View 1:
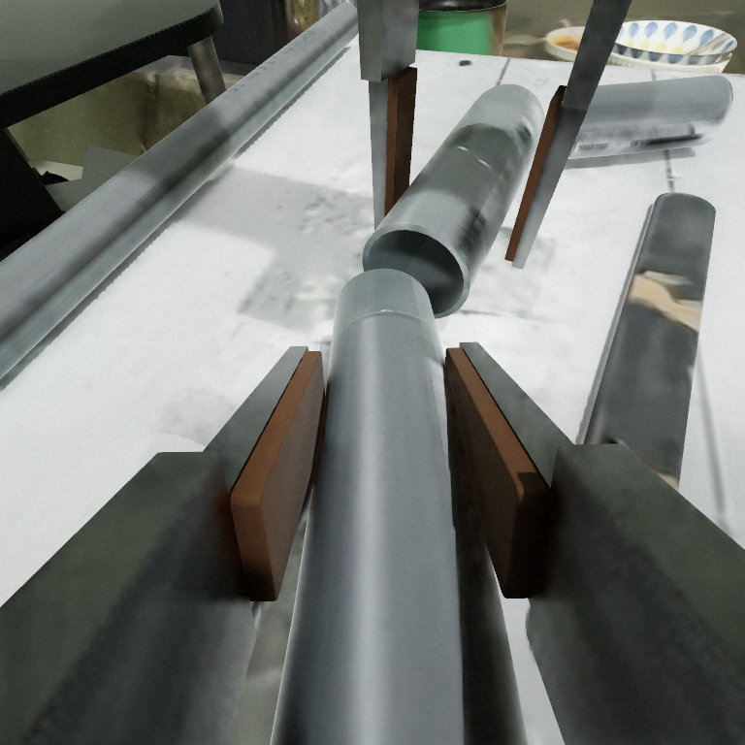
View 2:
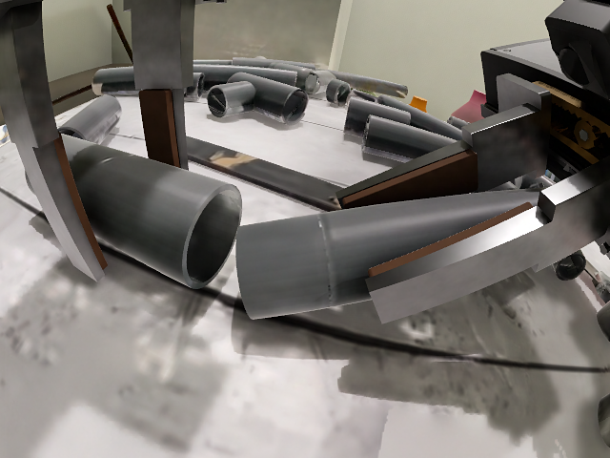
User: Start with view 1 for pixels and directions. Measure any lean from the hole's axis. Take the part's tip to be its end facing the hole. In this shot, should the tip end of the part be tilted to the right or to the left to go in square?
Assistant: It should be tilted to the right.
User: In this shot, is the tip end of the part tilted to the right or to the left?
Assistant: It's tilted to the left.
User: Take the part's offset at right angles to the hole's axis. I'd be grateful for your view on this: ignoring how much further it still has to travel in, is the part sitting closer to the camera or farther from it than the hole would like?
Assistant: farther
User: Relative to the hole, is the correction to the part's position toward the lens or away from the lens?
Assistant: Toward the lens
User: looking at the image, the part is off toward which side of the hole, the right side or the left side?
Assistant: the left side
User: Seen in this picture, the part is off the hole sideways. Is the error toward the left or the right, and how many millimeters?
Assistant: Toward the left, 1.9 mm
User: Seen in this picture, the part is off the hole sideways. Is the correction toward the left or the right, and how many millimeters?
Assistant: Toward the right, 1.9 mm
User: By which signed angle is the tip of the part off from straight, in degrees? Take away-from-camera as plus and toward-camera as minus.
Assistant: +24°
